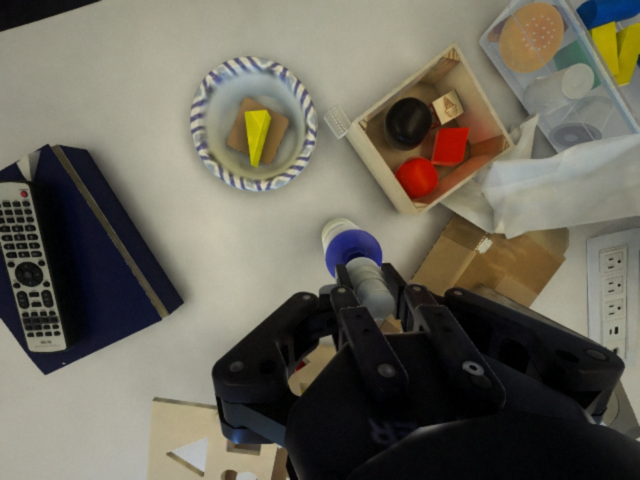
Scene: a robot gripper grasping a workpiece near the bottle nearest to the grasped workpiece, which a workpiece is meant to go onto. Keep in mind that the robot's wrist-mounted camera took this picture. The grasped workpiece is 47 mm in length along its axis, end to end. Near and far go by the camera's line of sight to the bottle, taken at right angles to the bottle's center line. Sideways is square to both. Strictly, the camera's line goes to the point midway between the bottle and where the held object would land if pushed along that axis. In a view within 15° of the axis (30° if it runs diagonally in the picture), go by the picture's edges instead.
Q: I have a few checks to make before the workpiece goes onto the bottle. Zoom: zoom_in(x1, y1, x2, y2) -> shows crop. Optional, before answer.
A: zoom_in(310, 210, 410, 310)
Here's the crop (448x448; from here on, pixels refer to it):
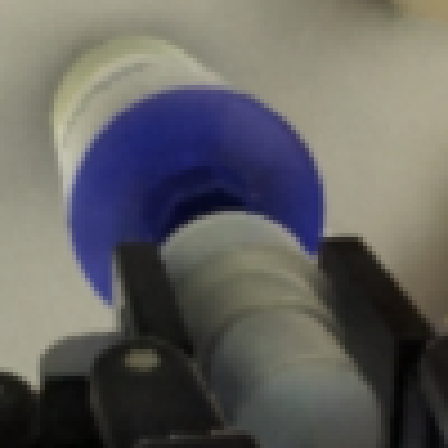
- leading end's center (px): (229, 294)
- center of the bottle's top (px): (212, 240)
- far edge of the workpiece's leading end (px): (270, 363)
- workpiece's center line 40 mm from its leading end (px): (289, 398)
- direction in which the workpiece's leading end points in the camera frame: [-0.02, -0.18, 0.98]
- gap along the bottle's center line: 21.9 mm
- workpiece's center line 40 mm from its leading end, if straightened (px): (289, 399)
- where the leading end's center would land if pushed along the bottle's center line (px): (206, 254)

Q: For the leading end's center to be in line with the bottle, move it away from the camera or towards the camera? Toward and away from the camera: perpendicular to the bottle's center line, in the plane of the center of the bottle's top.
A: towards

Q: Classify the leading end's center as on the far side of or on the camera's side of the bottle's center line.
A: far side

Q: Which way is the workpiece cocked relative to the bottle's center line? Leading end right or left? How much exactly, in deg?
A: 0°
